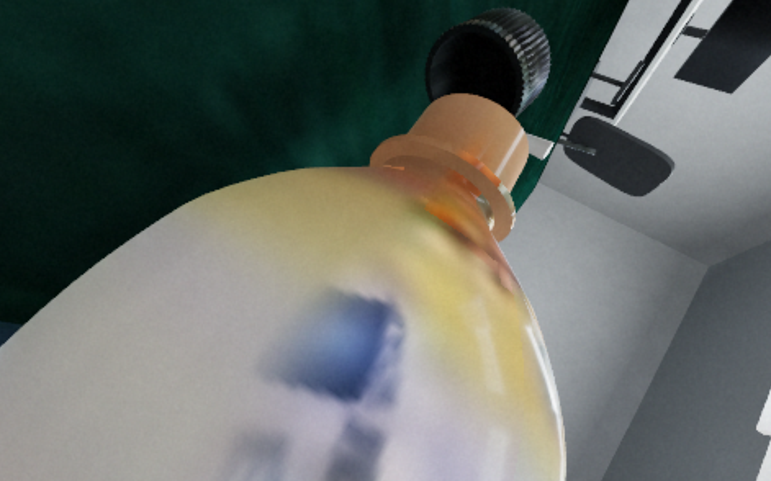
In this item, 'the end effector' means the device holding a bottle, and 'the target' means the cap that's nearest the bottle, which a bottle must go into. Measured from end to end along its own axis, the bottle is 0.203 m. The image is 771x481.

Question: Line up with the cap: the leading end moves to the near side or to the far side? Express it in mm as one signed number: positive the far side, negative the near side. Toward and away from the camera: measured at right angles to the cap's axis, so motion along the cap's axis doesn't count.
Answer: 7.2

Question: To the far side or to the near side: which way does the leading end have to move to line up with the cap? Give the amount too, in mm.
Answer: far side, 7.2 mm

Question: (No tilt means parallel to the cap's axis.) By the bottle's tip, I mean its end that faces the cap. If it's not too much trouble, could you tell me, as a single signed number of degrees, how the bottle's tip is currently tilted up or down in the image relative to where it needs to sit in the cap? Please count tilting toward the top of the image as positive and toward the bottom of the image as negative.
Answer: +13°

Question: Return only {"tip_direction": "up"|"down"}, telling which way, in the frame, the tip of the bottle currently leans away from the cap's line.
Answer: {"tip_direction": "up"}

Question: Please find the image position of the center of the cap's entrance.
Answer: [469, 86]

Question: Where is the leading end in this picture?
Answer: [470, 142]

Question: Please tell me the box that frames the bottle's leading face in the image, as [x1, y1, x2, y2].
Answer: [421, 93, 529, 180]

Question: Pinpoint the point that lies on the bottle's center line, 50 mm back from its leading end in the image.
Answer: [341, 346]

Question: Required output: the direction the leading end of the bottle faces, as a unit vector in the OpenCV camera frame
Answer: [0.54, -0.76, 0.37]

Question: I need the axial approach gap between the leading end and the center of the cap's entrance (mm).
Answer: 19.7 mm

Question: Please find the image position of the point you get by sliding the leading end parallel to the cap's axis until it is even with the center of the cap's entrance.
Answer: [513, 104]

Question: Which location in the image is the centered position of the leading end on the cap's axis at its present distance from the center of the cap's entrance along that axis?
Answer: [424, 119]

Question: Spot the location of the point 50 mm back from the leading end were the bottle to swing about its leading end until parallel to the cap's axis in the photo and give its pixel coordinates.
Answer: [290, 300]
